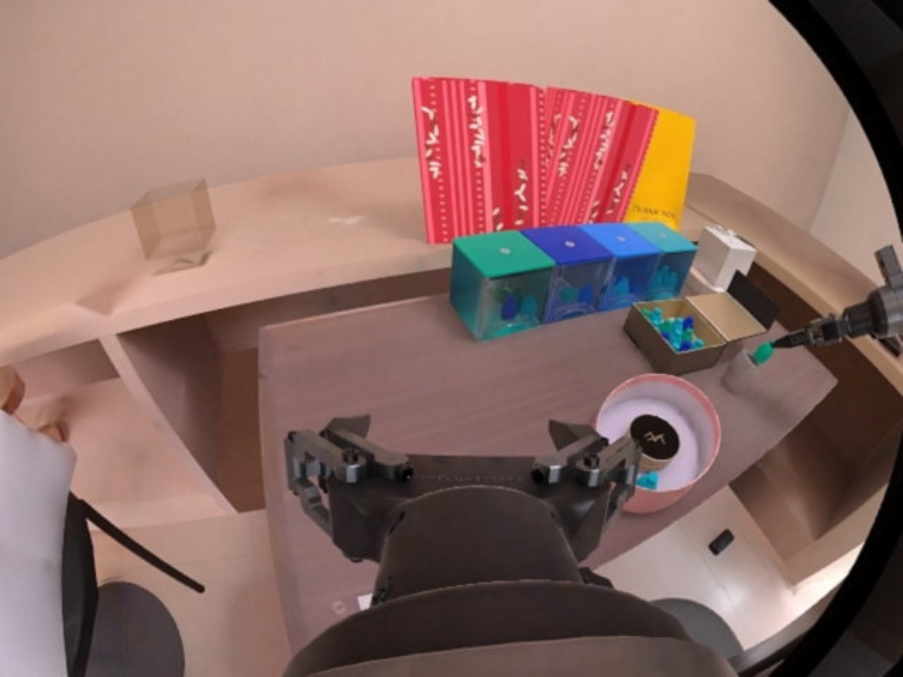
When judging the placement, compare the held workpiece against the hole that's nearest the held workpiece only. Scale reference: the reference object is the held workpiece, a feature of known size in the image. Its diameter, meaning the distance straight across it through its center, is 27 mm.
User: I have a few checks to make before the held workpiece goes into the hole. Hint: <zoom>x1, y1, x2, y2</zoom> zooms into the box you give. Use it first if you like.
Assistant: <zoom>690, 280, 840, 430</zoom>
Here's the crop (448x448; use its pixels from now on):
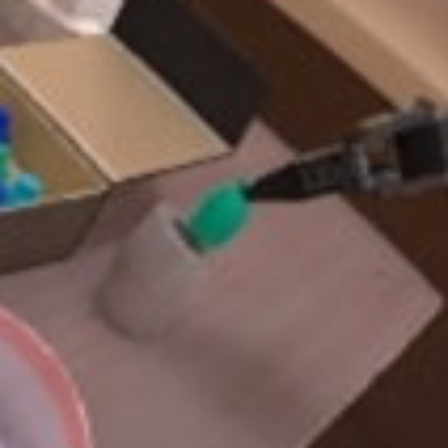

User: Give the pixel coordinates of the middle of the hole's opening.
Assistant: (188, 236)

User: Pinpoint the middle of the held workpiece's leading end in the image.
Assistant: (201, 234)

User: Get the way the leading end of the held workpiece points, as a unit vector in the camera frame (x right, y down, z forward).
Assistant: [-0.36, 0.65, 0.67]

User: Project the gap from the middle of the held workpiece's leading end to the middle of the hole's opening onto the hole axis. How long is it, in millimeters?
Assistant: 6.5 mm

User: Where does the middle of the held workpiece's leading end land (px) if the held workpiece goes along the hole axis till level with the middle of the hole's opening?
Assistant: (193, 242)

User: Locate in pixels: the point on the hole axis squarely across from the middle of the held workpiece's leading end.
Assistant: (196, 228)
